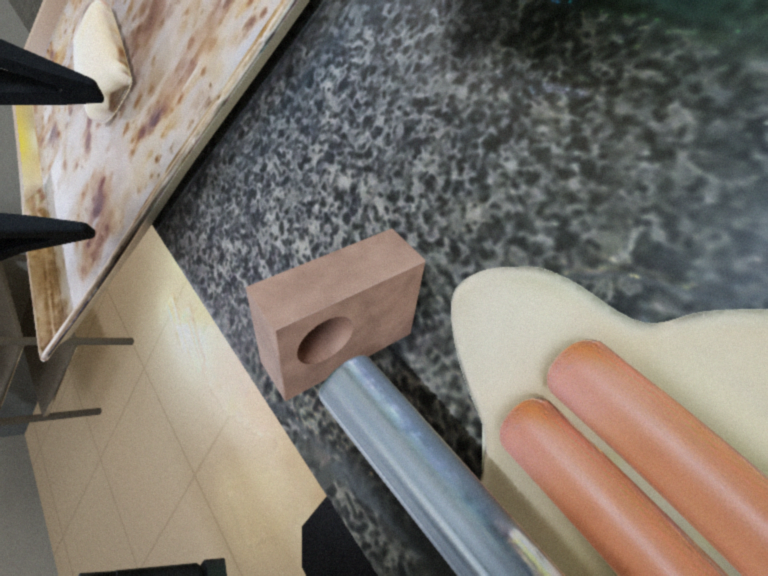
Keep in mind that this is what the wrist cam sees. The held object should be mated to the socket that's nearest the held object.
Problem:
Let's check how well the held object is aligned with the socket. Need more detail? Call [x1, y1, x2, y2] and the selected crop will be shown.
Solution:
[170, 186, 560, 576]
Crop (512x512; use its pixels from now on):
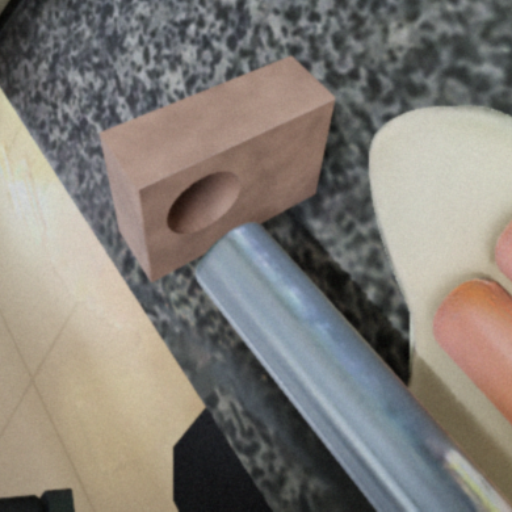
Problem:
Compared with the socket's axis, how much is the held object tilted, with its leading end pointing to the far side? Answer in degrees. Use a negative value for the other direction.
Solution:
-4
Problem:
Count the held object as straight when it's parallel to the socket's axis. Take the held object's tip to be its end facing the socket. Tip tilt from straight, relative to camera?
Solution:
4° toward the camera.
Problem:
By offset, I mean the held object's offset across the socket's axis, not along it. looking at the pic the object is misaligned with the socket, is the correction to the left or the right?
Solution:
to the right
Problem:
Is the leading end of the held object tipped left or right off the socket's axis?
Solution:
left
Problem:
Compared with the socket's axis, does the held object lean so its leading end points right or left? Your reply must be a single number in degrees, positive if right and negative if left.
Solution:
-3
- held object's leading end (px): (228, 251)
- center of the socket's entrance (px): (205, 203)
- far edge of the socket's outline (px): (217, 220)
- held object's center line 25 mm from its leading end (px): (285, 319)
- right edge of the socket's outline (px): (239, 177)
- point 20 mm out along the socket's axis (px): (241, 252)
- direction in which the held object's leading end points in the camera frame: [-0.64, -0.63, 0.45]
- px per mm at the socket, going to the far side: 1.7
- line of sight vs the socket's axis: 59 deg
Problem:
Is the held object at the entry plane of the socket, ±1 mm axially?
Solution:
no
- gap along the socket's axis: 17.3 mm
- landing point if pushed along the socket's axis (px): (197, 208)
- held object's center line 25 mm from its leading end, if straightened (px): (280, 322)
